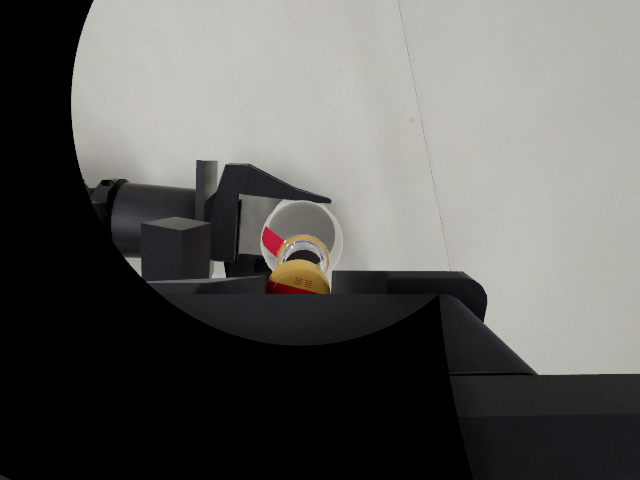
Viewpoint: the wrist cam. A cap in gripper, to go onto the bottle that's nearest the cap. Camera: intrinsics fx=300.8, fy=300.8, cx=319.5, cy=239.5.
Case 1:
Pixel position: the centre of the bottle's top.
[303, 268]
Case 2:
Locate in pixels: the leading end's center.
[298, 289]
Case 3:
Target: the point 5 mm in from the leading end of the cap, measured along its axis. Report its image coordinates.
[298, 293]
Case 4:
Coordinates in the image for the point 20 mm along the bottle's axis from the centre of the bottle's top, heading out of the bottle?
[303, 282]
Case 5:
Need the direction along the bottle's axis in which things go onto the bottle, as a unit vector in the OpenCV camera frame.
[-0.06, -0.24, 0.97]
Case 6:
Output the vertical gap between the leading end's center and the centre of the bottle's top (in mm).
23.7 mm
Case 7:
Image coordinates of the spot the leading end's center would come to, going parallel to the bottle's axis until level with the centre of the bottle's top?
[298, 272]
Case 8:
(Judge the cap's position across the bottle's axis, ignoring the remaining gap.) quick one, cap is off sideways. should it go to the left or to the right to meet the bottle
to the right
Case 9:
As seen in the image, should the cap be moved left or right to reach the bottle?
Right
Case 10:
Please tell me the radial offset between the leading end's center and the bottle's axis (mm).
3.3 mm
